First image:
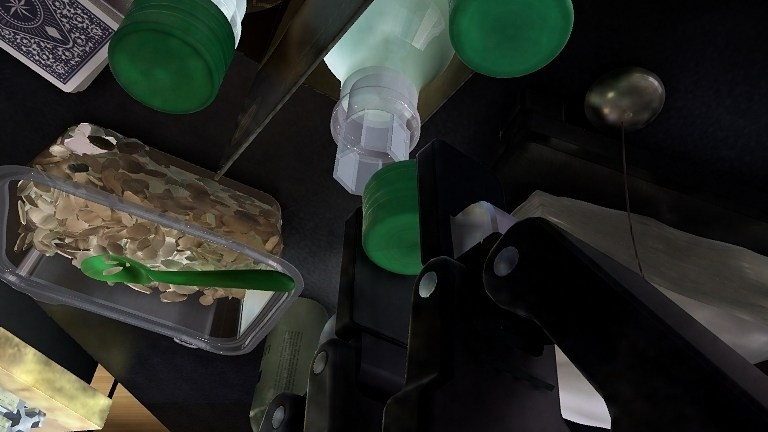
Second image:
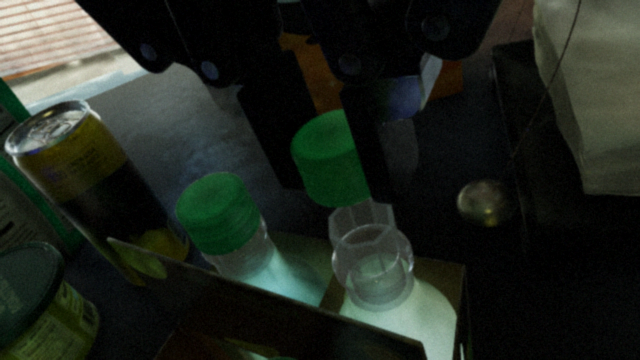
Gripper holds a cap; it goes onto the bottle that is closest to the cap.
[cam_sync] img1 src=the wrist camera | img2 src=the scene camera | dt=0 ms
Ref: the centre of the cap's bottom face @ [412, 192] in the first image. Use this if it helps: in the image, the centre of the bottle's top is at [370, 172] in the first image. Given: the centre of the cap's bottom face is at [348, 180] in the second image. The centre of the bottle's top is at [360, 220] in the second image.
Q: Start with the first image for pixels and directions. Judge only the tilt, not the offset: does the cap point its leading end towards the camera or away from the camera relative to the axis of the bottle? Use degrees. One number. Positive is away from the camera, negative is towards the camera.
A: 2
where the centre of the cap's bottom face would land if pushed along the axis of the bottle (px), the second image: [353, 193]
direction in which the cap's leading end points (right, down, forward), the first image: [0.01, -0.73, 0.68]
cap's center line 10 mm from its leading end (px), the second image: [339, 154]
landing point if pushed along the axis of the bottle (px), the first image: [413, 176]
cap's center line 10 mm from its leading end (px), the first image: [413, 220]
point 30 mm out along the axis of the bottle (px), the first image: [359, 264]
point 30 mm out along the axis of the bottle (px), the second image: [334, 140]
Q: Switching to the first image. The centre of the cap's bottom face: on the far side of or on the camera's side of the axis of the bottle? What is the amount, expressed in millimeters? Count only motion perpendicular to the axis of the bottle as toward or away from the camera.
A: 0.1 mm to the far side
